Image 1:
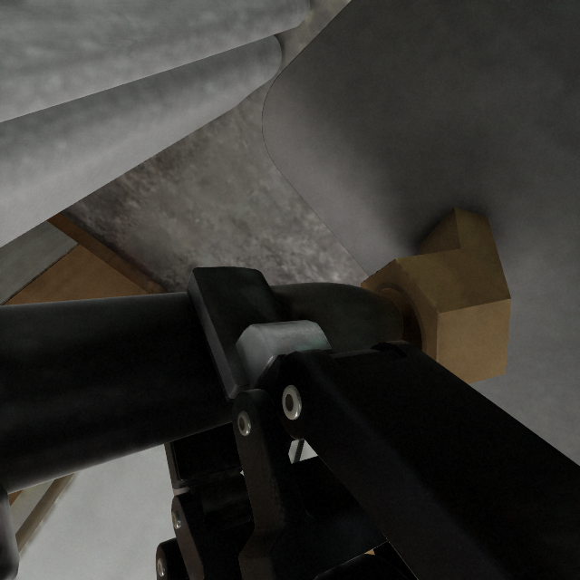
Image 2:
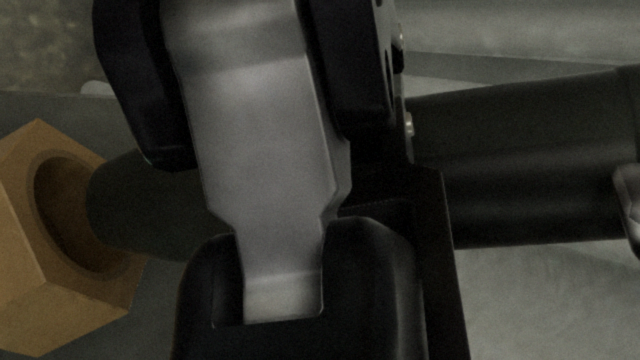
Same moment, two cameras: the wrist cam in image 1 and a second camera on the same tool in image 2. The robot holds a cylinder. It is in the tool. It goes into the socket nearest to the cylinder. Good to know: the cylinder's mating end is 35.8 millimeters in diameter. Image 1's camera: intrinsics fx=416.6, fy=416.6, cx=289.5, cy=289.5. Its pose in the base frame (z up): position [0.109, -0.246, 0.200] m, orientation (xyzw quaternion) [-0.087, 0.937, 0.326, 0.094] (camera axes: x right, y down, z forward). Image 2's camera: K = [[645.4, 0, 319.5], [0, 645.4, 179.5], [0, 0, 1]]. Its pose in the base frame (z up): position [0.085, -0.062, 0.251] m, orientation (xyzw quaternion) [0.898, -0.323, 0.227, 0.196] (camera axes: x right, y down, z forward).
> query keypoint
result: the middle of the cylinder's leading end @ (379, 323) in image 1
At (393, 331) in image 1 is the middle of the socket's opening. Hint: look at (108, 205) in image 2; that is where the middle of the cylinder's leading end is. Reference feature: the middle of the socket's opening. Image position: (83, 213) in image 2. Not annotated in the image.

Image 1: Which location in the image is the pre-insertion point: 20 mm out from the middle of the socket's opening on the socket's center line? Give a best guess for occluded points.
(351, 340)
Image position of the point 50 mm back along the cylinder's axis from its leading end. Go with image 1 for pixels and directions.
(286, 342)
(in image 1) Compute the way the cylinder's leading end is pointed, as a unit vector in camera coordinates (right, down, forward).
[0.77, -0.07, 0.64]
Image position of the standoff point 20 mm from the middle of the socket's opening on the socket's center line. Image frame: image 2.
(140, 183)
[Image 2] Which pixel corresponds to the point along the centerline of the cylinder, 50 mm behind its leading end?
(270, 189)
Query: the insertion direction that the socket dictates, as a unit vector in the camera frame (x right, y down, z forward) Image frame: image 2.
[-0.87, 0.44, 0.23]
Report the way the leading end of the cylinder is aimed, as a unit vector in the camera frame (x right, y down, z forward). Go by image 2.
[-0.96, 0.10, 0.27]
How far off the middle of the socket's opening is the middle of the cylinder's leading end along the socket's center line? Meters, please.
0.006 m
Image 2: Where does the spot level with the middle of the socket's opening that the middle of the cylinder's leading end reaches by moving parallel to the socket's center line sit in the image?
(93, 214)
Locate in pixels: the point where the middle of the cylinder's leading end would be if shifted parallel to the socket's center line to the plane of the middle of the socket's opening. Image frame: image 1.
(391, 321)
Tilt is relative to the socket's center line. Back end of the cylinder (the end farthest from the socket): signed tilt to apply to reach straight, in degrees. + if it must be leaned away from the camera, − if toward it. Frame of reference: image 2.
6°
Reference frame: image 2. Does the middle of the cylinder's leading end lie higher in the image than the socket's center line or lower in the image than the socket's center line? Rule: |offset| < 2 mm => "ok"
ok
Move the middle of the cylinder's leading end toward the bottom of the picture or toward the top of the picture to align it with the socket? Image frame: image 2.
up
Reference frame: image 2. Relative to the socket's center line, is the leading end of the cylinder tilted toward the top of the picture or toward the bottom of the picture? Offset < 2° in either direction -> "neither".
up
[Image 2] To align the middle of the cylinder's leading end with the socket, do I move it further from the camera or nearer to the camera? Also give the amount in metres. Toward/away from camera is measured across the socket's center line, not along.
nearer, 0.004 m
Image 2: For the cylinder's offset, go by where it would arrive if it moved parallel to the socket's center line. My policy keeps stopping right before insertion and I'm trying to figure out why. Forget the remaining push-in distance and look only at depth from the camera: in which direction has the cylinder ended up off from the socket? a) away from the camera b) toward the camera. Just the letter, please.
a
